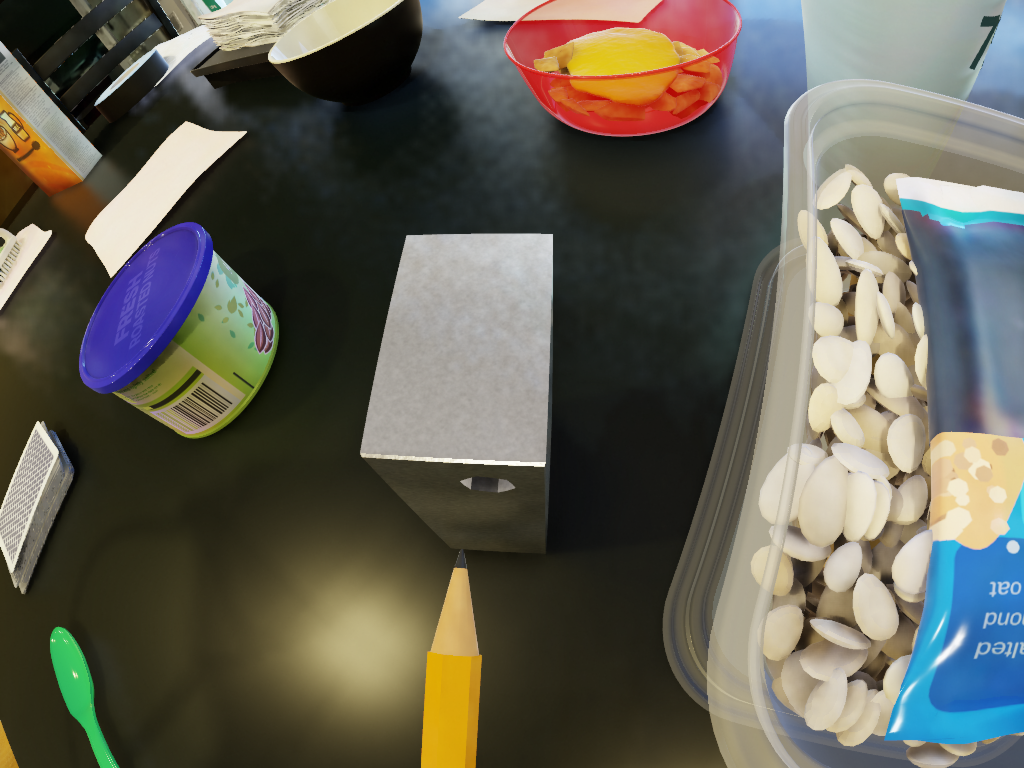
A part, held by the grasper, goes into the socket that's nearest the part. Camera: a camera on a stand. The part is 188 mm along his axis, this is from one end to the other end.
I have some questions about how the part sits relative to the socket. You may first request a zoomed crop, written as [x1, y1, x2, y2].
[290, 368, 690, 768]
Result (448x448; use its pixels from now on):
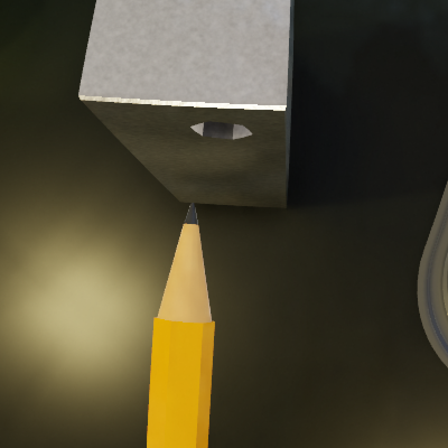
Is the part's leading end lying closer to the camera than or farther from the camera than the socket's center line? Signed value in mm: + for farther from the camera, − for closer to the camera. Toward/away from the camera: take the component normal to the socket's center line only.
-10.4
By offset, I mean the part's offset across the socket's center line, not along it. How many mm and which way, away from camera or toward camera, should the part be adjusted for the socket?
10.4 mm away from the camera.
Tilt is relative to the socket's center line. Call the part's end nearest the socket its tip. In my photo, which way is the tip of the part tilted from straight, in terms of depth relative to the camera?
Toward the camera
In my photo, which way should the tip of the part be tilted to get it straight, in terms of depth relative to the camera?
Away from the camera
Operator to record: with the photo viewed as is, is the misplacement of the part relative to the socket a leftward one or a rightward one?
Leftward
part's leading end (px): (192, 202)
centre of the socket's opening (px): (221, 130)
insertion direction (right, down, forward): [0.06, -0.89, 0.46]
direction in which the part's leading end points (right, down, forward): [0.05, -0.91, 0.41]
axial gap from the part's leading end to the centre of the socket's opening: 13.6 mm
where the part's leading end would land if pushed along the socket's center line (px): (201, 108)
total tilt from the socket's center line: 3°
